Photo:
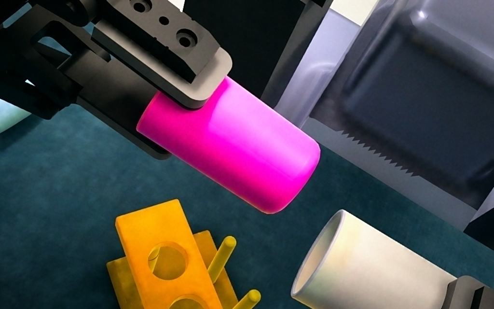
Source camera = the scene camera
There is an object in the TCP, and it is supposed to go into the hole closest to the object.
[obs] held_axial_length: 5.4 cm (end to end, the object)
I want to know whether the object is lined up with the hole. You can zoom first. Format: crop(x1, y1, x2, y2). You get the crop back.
crop(170, 9, 470, 309)
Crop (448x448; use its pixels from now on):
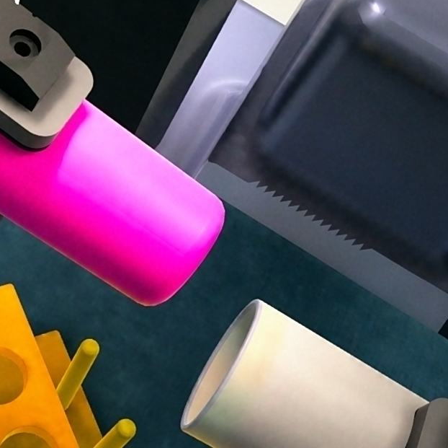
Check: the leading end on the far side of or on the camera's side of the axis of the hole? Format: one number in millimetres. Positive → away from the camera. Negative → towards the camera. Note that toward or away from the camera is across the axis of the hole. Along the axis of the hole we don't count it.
-11.8
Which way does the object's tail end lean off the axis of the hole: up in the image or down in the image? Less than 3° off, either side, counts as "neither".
Up
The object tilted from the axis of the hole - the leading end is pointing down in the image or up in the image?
Down
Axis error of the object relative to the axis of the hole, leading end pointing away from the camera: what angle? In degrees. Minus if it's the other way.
7
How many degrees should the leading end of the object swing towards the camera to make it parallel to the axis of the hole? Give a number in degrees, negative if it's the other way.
7
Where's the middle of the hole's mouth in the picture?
(219, 363)
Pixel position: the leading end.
(191, 260)
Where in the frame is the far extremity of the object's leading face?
(181, 256)
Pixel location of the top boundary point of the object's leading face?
(227, 211)
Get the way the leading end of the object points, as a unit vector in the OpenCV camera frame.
[0.80, 0.59, 0.08]
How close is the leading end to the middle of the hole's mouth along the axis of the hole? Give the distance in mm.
18.9 mm
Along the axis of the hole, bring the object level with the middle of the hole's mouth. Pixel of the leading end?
(263, 303)
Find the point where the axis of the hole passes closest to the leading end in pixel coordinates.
(151, 321)
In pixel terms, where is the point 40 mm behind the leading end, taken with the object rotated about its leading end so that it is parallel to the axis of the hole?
(41, 169)
